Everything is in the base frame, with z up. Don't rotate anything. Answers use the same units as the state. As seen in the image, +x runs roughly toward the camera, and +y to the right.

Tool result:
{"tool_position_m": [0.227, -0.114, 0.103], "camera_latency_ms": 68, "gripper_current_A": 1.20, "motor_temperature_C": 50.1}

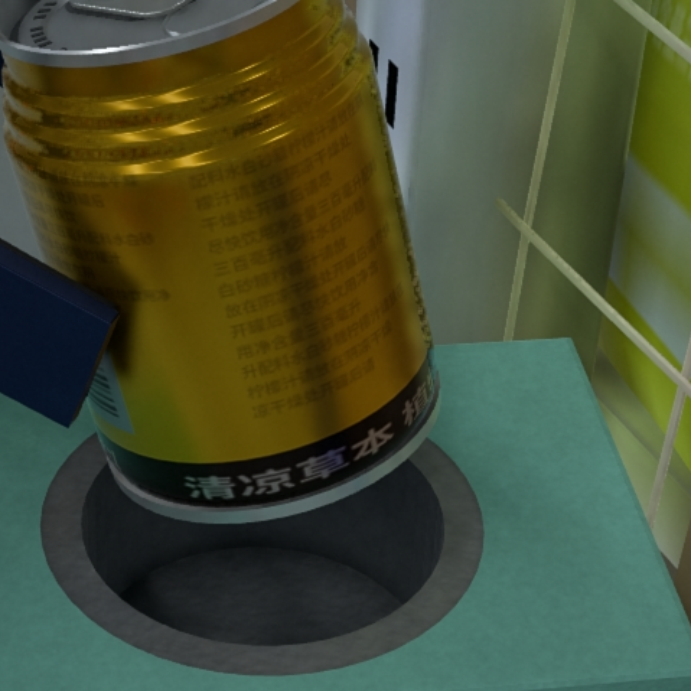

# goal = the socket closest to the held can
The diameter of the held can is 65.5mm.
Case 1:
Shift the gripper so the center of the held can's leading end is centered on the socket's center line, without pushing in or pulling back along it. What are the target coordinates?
[0.236, -0.115, 0.103]
